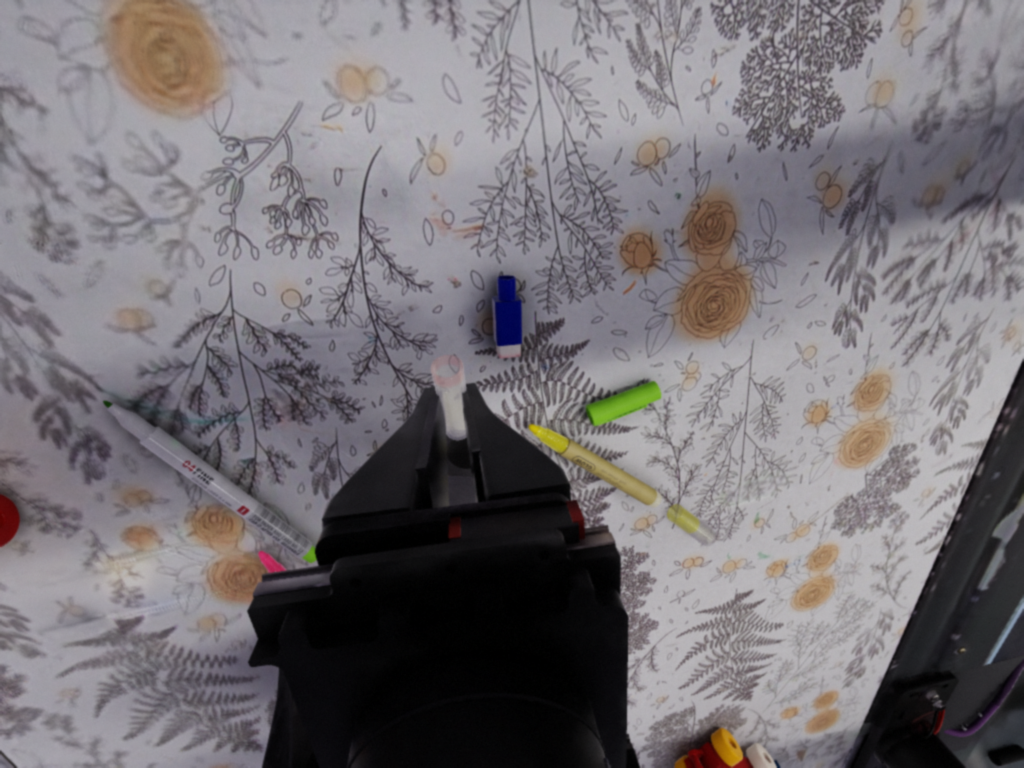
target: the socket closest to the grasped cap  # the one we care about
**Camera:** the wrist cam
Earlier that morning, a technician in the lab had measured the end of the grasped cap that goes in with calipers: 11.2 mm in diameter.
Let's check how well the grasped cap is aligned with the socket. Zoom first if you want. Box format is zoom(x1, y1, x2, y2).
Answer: zoom(400, 360, 550, 510)
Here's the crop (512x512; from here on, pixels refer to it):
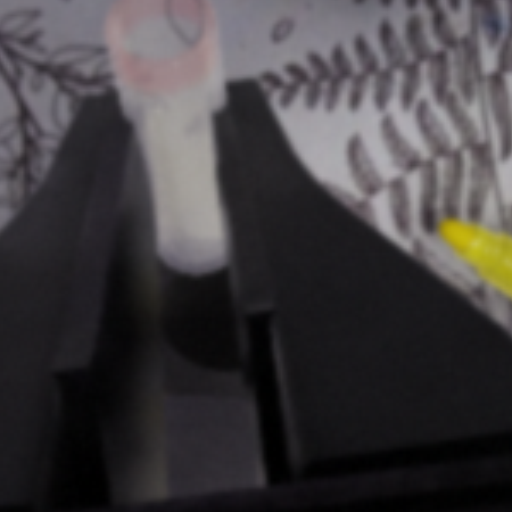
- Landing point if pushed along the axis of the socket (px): (193, 273)
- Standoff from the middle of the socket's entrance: 8 mm
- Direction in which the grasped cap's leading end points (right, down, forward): [0.01, 0.61, 0.79]

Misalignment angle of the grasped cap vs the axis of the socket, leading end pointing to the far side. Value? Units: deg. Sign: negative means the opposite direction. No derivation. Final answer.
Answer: 7.4

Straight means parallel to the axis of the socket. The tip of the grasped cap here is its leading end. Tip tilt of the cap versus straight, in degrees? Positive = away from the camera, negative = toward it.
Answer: +7.4°

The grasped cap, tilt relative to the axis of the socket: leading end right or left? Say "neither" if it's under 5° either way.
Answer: Right
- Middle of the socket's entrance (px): (225, 315)
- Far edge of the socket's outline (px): (234, 263)
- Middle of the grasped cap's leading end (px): (199, 236)

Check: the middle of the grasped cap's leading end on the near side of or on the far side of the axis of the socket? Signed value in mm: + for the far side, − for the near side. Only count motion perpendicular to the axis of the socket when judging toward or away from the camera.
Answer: 6

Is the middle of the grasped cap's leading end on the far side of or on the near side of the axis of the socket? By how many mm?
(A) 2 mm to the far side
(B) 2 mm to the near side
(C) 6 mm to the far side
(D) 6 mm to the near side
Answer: C
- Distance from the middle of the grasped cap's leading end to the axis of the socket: 7 mm
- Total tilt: 12.9°
